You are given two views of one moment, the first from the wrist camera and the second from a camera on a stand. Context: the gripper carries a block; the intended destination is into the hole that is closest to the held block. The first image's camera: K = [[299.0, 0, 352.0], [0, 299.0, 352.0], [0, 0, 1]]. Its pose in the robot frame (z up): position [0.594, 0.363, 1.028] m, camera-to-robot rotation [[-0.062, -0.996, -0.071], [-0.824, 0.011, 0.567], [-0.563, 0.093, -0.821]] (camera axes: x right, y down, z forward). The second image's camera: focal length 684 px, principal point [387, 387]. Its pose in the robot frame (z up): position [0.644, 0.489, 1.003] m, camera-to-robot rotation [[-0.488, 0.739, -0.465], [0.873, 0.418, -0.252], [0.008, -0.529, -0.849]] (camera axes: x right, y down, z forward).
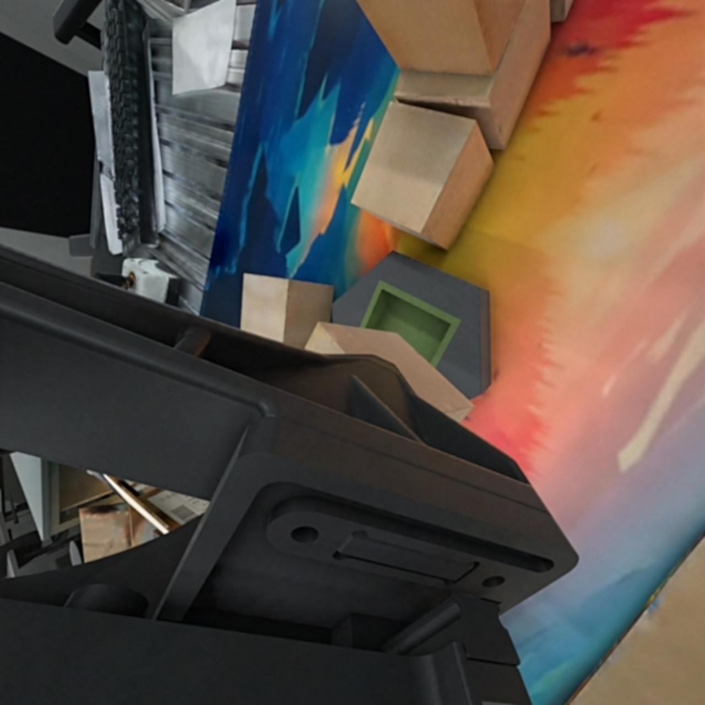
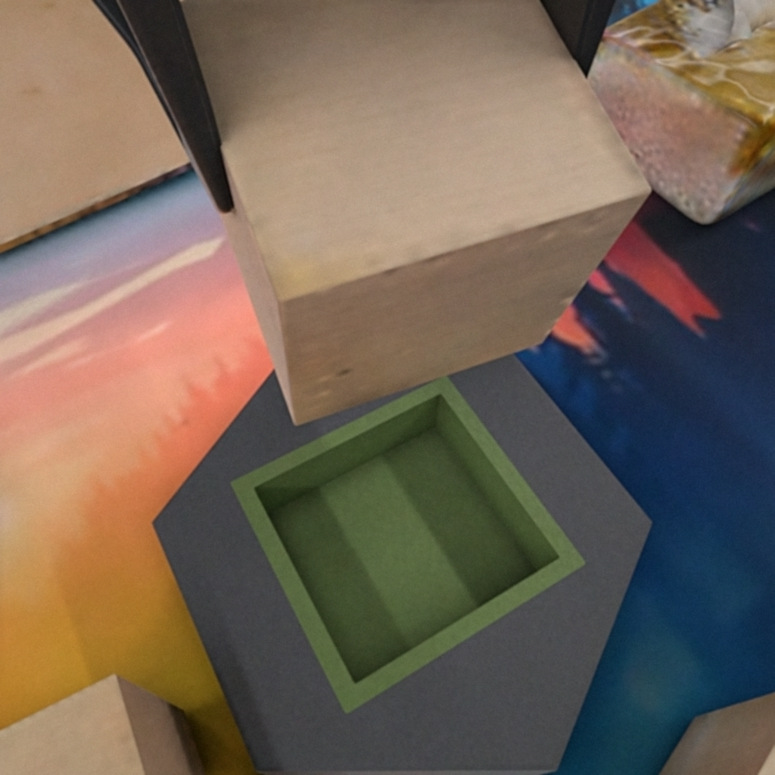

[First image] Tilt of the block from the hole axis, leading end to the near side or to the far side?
near side

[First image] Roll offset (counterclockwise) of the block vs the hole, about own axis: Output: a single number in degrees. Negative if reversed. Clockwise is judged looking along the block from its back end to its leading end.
-8.5

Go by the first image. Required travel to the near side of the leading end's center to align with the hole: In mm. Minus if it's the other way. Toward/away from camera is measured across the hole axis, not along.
-14.8

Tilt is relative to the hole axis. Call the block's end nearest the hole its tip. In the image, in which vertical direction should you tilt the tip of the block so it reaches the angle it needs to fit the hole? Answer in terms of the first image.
Up

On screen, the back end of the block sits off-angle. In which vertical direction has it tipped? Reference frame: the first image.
Up
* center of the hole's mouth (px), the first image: [396, 343]
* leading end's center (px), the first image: [400, 407]
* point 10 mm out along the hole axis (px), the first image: [389, 344]
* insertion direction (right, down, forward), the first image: [0.56, -0.09, 0.82]
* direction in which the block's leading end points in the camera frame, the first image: [0.69, 0.04, 0.72]
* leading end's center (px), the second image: [378, 277]
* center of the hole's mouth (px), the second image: [402, 521]
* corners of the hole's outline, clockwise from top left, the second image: [253, 487], [440, 393], [560, 557], [354, 684]
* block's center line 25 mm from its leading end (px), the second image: [387, 215]
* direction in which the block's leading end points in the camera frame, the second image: [-0.09, 0.35, 0.93]
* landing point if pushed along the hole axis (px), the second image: [378, 390]
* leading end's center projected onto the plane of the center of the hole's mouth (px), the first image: [432, 389]
